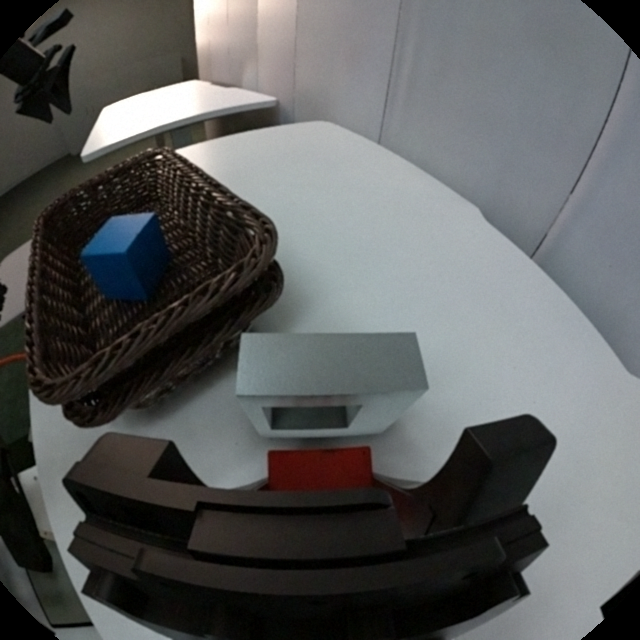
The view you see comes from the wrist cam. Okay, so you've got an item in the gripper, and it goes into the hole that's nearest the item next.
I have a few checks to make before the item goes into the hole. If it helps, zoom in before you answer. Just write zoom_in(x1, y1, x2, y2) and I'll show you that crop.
zoom_in(230, 320, 420, 510)
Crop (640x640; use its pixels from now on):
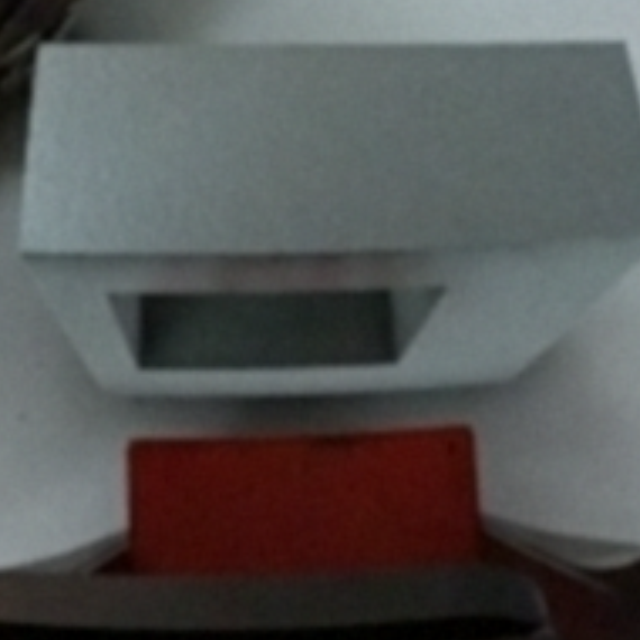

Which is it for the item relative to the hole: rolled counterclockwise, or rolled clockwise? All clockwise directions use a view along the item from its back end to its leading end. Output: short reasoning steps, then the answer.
Across its leading end, its midline runs from [150, 441] to [449, 428]
Matched to the hole, that would run from [149, 441] to [447, 428]
So it's rolled about 4° counterclockwise
Answer: counterclockwise

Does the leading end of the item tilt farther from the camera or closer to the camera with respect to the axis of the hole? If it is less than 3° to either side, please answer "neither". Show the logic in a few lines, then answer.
If it were straight, the item would be seen about 81° from end-on
It's seen about 89° from end-on
Its back end leans 89 - 81 = 8° farther from the camera, so its leading end points closer to the camera
Answer: closer

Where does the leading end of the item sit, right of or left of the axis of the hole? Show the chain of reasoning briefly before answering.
Leading end at [300, 438], hole at [272, 336]
Gap along the axis ≈ 18.0 mm
Pushed straight in, it lands at [295, 336]
Its miss has a component of 22.7 px right
Scale that way ≈ 5.85 px/mm
Offset = 22.7 / 5.85 = 3.9 mm
Answer: right

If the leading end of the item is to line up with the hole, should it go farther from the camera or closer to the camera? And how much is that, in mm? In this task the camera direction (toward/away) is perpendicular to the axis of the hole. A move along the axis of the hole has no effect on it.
Can't tell exactly from this view: probably between 7.0 mm closer and 4.0 mm farther. A closer look or another angle would help.

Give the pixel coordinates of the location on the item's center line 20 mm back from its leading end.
[305, 554]

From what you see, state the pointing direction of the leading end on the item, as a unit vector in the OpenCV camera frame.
[-0.04, -0.89, 0.46]

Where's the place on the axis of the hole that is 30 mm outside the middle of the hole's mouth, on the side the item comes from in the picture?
[279, 508]

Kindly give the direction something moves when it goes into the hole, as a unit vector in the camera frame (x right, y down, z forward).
[-0.05, -0.82, 0.57]

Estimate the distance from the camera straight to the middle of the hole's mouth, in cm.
16.7 cm

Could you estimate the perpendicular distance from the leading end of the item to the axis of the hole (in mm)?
4.0 mm
